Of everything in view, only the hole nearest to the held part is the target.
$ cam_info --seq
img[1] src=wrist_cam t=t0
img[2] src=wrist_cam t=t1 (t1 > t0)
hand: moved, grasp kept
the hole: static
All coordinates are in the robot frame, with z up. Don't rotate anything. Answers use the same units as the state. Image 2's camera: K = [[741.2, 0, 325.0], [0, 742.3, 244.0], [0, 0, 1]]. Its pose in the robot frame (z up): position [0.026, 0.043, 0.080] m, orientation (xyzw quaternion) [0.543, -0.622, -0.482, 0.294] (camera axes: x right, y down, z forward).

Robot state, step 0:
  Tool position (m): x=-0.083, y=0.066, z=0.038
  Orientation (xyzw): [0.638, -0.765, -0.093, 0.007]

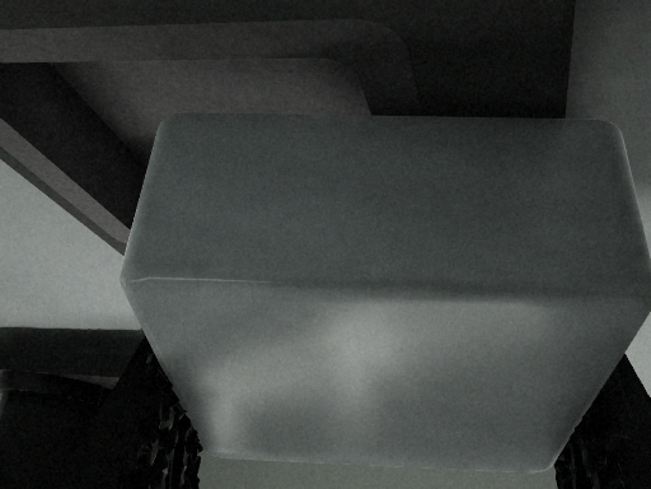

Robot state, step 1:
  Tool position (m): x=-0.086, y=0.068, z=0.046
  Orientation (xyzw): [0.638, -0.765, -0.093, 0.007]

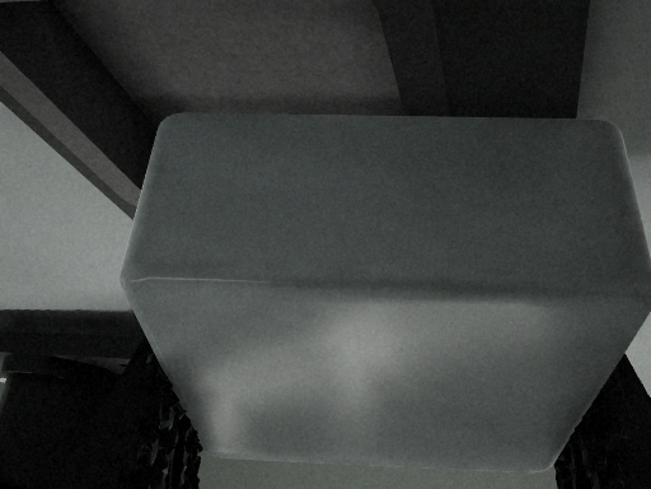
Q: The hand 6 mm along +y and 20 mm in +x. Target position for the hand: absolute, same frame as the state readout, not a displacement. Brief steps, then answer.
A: Now at x=-0.086, y=0.068, z=0.046
Move by x=0.020, y=0.006, z=0.000
x: -0.086 + 0.020 = -0.066
y: 0.068 + 0.006 = 0.074
z: 0.046 + 0.000 = 0.046
Answer: x=-0.066, y=0.074, z=0.046

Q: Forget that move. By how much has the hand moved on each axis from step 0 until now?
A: x=-0.003, y=0.002, z=0.008
